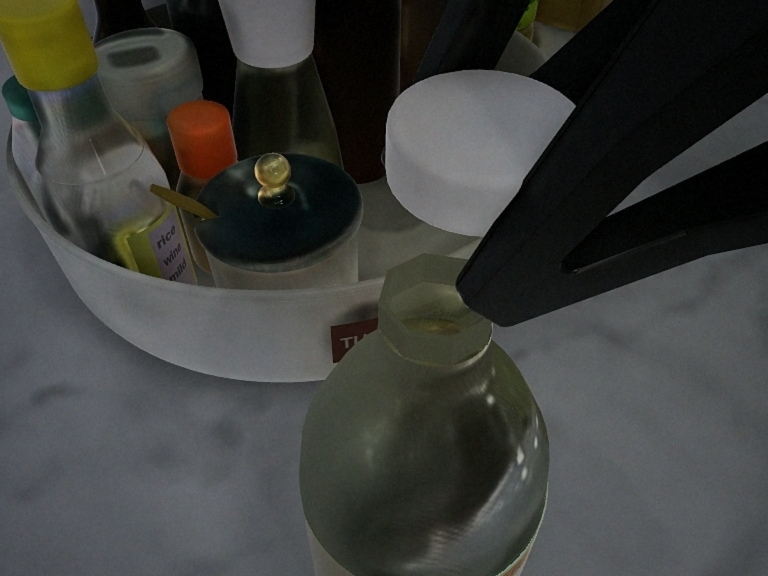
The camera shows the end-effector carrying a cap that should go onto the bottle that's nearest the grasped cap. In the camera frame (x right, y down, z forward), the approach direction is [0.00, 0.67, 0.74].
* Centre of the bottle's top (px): (437, 295)
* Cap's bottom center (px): (479, 177)
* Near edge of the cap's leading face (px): (473, 241)
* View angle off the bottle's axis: 42 degrees
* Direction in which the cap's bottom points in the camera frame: [-0.01, 0.67, 0.74]
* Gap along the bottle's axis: 0.0372 m
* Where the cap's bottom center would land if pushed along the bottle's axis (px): (460, 319)
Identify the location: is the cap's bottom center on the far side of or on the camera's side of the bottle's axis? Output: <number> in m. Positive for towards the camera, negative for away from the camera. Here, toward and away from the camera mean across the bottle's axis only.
0.0060
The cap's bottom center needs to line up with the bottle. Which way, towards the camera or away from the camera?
Away
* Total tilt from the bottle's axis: 0 degrees
